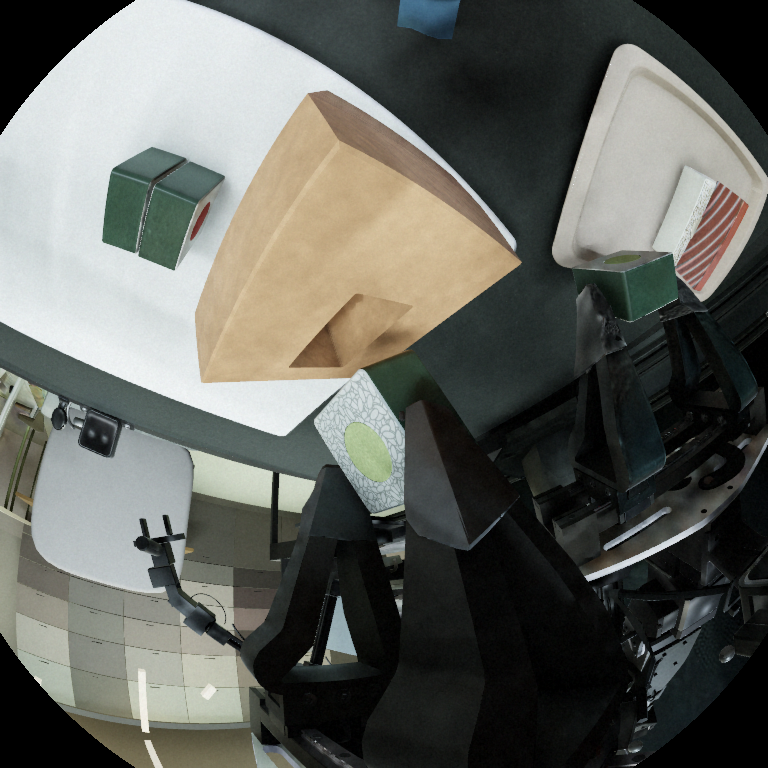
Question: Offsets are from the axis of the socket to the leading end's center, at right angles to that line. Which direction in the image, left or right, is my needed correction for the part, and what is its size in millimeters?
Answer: Right, 2.0 mm

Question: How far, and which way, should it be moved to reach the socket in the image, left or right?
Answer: 2.0 mm right

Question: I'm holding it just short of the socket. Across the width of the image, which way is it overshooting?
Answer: To the left.

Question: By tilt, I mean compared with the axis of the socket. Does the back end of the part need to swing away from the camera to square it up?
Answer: No

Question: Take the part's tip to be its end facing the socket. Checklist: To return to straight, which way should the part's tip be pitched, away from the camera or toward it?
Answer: The tip should be pitched 7° away from the camera.

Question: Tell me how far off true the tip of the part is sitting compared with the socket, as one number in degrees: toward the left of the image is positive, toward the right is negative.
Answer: 13°
